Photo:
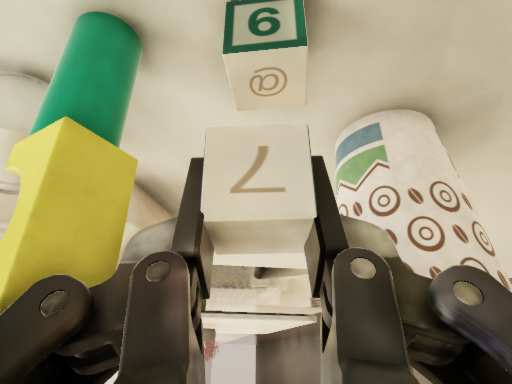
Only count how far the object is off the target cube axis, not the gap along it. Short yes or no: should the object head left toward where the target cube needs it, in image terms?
No

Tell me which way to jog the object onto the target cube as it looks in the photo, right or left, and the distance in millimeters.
Right, 3.8 millimeters

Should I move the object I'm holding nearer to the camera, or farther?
I should move it farther.

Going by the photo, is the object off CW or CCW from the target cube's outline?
It's off 5° CW.

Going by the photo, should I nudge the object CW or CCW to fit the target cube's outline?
Nudge it 5° CCW.
